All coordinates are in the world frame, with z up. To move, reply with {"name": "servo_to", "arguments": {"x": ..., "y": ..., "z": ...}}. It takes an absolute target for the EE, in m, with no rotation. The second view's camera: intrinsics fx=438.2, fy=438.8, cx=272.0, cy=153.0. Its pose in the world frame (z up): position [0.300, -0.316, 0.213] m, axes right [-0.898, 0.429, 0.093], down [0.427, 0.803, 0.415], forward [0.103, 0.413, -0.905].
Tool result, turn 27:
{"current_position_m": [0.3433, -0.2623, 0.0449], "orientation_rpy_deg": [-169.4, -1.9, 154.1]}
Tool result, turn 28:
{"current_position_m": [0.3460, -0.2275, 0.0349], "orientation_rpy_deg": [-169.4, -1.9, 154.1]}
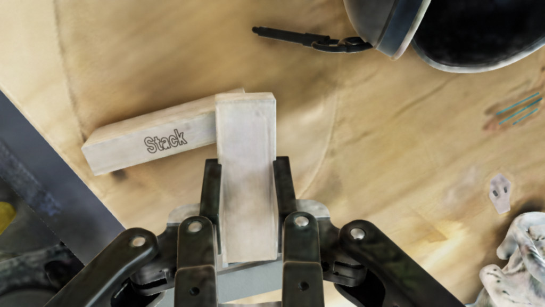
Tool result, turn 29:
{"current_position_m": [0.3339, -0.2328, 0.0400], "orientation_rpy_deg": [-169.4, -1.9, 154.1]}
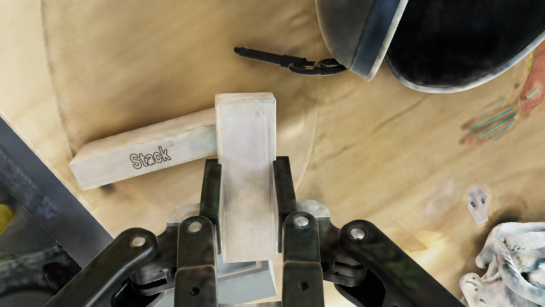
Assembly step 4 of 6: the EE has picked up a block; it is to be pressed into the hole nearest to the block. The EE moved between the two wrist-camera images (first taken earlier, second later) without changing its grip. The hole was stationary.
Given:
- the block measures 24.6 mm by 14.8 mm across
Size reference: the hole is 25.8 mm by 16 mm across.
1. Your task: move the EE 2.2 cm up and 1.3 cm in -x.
{"name": "servo_to", "arguments": {"x": 0.3209, "y": -0.2328, "z": 0.0620}}
